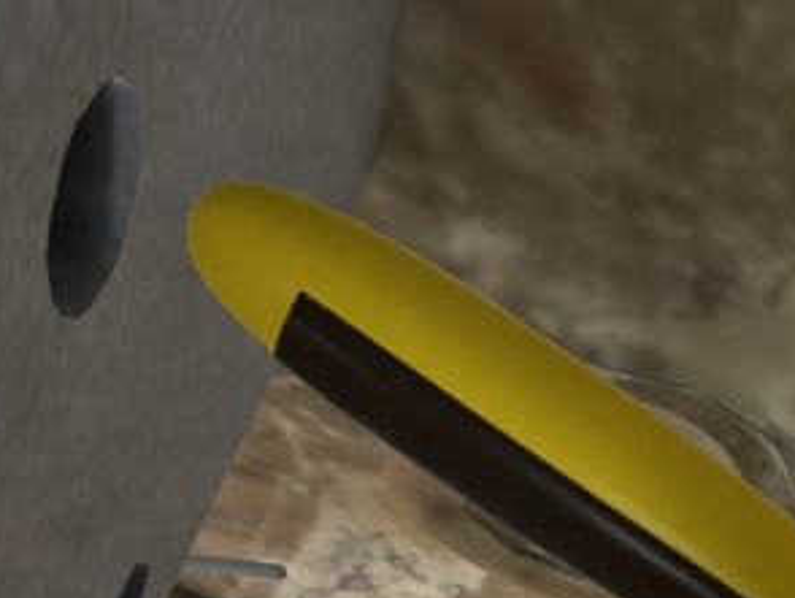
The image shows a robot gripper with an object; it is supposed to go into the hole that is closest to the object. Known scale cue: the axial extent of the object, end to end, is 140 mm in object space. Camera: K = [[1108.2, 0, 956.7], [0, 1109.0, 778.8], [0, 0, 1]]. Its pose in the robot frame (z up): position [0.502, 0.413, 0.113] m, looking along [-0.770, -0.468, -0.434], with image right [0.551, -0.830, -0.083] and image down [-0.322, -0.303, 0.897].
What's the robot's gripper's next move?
Tilt the object's rear end 11° up in the image, pivoting on its leading end. Shift the object 1.7 mm down in the image and 2.5 mm towards the camera. Then guide it straight in.
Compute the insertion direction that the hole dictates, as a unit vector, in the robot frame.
[0.00, 1.00, 0.00]
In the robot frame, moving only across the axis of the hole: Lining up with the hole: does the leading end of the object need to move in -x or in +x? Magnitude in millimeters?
+x, 0.8 mm
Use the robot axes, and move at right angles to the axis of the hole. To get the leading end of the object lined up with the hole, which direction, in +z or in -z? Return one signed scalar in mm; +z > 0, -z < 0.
2.9
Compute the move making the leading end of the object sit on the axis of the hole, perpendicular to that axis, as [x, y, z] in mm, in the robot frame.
[0.8, 0.0, 2.9]
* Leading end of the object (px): x=199, y=212
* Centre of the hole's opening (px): x=96, y=204
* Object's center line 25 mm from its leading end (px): x=636, y=509
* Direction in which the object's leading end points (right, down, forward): [-0.74, -0.48, -0.47]
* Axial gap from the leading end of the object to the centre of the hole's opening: 3.3 mm
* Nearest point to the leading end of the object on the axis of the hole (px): x=176, y=240
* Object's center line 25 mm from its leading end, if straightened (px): x=673, y=435
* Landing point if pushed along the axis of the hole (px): x=122, y=176
